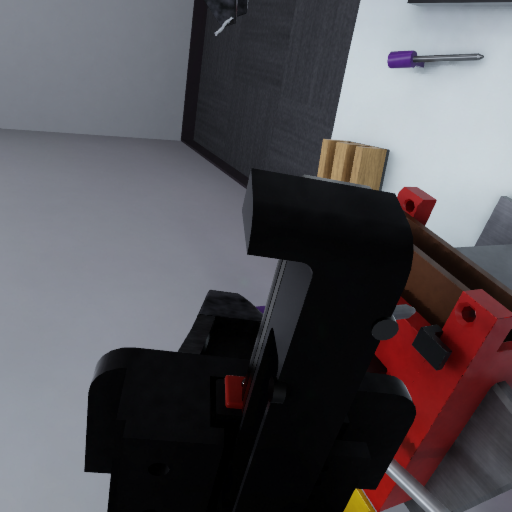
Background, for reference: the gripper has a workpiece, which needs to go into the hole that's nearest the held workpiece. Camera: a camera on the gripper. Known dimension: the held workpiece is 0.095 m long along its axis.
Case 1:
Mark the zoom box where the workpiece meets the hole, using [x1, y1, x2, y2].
[340, 240, 500, 400]
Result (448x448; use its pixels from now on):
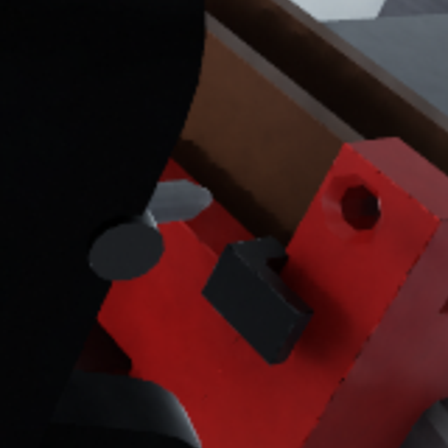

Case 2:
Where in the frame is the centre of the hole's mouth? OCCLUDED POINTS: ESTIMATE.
(351,209)

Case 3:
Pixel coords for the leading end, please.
(207,197)

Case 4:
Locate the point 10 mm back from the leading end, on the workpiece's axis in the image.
(158,203)

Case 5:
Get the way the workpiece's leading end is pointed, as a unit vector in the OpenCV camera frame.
[0.89, -0.04, 0.45]

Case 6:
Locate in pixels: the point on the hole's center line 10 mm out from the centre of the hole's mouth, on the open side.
(310,216)

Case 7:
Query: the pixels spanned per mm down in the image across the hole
6.2

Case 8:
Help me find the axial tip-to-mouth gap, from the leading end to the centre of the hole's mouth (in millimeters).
33.8

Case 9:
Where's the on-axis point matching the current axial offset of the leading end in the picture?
(202,232)

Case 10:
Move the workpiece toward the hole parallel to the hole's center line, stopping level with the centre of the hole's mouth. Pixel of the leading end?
(356,176)

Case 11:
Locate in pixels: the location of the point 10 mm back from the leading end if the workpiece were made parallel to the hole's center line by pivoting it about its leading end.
(158,203)

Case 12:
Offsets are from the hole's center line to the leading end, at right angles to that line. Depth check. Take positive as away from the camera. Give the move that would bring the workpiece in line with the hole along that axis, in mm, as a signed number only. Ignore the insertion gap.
+2.4

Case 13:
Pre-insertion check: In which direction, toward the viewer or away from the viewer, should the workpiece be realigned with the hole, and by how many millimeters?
Away from the viewer, 2.4 mm

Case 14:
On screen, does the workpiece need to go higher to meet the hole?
No

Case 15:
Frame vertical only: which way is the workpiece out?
Toward the top

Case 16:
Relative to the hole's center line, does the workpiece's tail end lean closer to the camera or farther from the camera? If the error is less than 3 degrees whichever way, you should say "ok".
ok
